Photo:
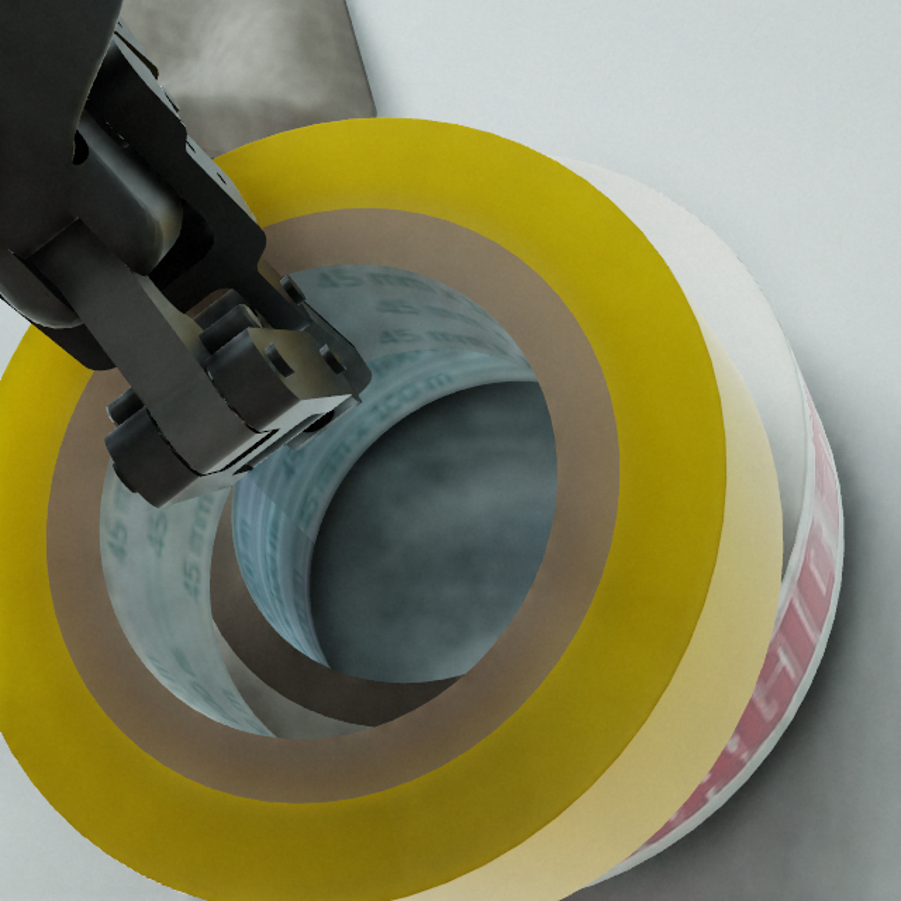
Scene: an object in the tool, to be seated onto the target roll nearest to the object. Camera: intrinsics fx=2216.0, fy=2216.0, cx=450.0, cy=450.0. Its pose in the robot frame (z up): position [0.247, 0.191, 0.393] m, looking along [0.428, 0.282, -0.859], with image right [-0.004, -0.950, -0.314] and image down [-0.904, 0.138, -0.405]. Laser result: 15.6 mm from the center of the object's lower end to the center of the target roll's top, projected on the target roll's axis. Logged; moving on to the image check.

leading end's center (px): [412, 559]
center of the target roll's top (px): [427, 479]
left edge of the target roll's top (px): [81, 526]
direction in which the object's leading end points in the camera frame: [0.34, 0.29, 0.90]
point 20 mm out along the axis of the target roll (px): [390, 434]
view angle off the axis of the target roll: 31 degrees
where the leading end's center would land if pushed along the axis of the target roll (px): [441, 590]
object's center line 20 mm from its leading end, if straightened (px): [373, 515]

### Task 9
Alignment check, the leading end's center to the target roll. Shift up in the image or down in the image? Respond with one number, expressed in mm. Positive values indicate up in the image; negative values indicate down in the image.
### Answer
+22

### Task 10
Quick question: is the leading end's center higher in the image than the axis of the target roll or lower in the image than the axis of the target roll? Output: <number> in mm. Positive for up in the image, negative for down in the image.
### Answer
-22

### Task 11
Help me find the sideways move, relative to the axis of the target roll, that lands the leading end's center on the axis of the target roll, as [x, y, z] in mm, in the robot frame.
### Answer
[22.4, 2.6, 0.0]

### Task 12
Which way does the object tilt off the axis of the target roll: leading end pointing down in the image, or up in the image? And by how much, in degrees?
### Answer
7 degrees up

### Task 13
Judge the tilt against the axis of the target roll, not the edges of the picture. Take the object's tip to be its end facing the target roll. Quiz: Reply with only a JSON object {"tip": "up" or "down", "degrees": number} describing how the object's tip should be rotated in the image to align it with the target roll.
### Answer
{"tip": "down", "degrees": 7}

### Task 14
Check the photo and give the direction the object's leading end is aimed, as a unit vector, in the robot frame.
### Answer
[0.12, -0.03, -0.99]

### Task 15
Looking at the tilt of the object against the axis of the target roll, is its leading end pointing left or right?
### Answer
right

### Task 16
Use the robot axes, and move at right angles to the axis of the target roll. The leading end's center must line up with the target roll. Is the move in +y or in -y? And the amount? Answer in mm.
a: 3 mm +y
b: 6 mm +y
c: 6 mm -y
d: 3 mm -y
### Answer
a

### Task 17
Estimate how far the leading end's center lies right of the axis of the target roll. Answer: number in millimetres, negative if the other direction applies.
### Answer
+3
